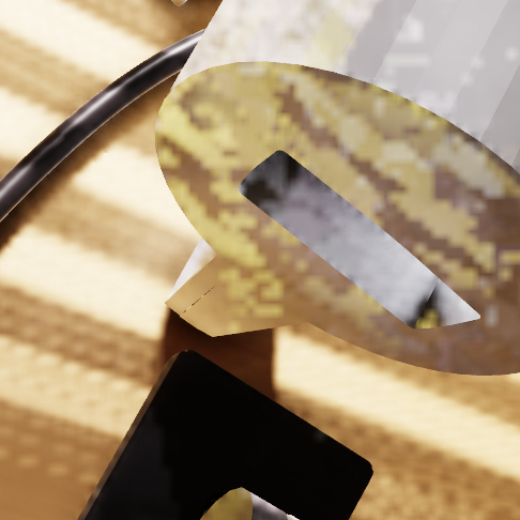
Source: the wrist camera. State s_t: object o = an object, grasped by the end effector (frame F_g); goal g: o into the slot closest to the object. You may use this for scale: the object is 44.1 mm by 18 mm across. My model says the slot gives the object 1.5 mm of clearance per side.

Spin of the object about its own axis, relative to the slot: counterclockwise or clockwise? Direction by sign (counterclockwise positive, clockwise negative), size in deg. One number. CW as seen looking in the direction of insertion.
6
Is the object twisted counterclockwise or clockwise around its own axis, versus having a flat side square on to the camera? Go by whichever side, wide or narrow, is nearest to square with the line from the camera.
Clockwise
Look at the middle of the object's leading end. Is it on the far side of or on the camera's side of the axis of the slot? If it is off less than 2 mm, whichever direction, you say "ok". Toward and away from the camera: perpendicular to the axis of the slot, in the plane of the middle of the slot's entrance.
Far side
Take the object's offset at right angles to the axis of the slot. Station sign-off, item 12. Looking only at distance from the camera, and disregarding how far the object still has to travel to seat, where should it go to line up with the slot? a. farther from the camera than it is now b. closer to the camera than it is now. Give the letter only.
b
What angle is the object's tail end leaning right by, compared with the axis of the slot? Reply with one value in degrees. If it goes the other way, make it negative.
-1
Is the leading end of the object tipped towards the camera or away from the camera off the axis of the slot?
Towards
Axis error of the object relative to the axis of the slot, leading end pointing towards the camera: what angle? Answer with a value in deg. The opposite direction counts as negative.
5
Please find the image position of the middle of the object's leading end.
(272, 408)
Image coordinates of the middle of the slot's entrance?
(358, 250)
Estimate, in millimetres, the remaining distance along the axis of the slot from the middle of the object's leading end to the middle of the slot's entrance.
28 mm
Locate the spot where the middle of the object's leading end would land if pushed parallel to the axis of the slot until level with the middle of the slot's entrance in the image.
(336, 287)
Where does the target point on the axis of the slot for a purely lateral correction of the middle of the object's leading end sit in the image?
(286, 385)
